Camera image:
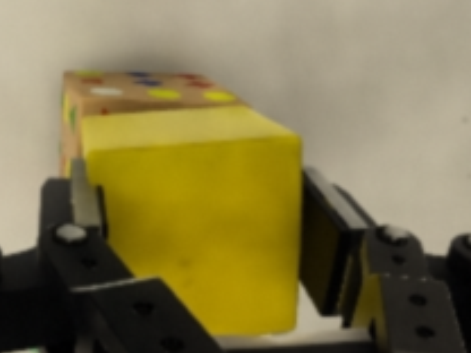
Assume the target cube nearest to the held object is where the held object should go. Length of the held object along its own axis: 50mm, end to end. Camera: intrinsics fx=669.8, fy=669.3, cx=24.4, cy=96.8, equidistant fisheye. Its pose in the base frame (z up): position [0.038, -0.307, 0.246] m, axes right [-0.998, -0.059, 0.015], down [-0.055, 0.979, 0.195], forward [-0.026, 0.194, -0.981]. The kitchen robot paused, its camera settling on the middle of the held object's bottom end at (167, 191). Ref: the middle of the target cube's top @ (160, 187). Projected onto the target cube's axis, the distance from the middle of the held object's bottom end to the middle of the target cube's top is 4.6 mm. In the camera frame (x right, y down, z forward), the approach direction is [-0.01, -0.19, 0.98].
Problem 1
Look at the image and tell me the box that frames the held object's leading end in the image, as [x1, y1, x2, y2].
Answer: [80, 104, 246, 273]

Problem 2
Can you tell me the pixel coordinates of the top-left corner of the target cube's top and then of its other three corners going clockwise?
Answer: (80, 96), (254, 106), (229, 267), (66, 264)

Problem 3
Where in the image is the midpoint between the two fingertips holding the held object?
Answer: (183, 194)

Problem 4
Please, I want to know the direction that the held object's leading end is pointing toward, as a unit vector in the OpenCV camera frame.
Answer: [0.05, -0.14, 0.99]

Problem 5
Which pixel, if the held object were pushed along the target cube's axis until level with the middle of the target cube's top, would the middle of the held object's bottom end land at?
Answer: (164, 186)

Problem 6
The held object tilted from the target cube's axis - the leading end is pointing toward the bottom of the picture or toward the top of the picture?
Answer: down

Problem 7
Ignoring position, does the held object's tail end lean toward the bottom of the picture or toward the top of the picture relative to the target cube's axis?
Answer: up

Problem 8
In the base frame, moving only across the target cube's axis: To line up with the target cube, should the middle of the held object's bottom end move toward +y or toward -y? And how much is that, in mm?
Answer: 0 mm

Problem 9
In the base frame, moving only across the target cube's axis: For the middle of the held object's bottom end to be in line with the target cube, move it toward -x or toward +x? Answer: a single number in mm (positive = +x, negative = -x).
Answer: +1

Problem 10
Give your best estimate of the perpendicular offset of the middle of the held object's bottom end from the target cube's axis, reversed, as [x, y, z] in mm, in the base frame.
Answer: [1.2, 0.4, 0.0]

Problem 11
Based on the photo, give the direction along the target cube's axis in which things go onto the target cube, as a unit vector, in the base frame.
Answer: [0.00, 0.00, -1.00]

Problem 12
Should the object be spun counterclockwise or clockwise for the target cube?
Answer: Clockwise

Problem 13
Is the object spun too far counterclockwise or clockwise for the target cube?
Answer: Counterclockwise

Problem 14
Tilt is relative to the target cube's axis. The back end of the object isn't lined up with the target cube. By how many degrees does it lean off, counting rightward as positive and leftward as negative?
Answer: -4°

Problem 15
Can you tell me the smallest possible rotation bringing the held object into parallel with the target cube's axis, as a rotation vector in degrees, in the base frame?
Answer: [-3, -4, 0]

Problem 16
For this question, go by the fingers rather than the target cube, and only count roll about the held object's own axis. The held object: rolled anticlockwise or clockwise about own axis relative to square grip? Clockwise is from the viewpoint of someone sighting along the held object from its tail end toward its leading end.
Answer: anticlockwise
